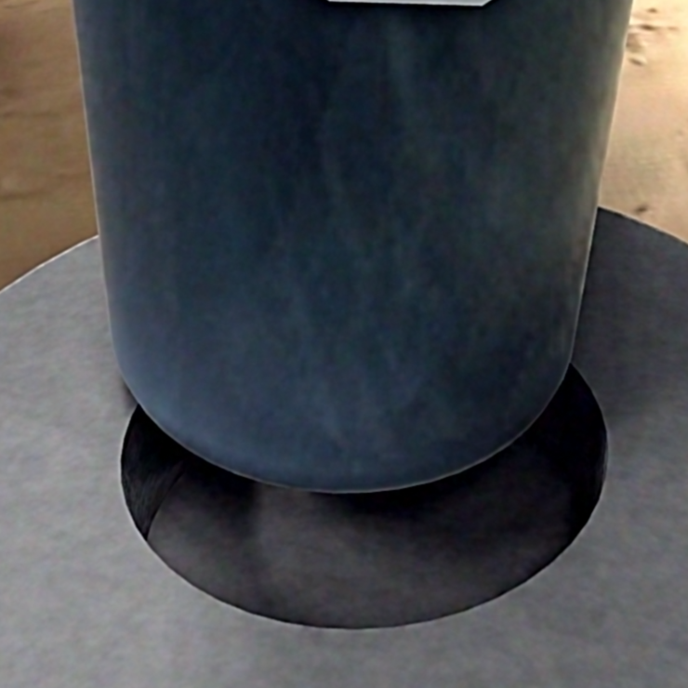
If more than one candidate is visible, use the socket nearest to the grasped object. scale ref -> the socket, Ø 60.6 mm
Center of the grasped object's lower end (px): (343, 333)
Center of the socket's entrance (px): (364, 435)
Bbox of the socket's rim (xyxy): [121, 290, 606, 629]
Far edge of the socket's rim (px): (354, 291)
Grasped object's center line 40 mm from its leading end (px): (350, 67)
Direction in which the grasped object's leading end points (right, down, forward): [-0.04, 0.78, 0.62]
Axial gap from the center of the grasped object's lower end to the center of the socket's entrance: 5.6 mm
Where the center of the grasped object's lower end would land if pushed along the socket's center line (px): (345, 365)
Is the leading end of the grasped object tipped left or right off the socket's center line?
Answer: Left
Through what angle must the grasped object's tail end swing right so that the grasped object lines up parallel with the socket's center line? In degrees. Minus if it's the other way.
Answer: -4
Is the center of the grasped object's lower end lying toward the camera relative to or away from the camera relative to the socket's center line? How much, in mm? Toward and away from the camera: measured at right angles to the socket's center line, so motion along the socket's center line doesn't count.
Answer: Away, 13.7 mm
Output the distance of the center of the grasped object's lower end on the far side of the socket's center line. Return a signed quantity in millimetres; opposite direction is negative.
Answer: 13.7
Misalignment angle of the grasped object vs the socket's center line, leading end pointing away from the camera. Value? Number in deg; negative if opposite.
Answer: 3
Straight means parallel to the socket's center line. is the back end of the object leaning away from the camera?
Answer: no
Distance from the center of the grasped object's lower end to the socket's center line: 13.9 mm
